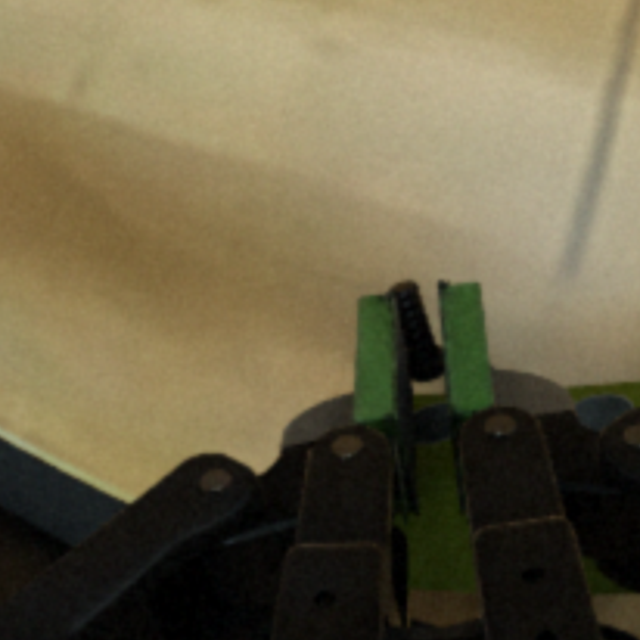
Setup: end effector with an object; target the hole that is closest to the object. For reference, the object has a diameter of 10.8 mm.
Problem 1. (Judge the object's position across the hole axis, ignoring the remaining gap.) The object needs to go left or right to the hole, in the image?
Left

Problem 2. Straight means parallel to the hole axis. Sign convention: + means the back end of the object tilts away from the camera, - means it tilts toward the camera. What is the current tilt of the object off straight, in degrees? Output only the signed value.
+5

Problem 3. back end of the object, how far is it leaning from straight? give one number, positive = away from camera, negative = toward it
+5°
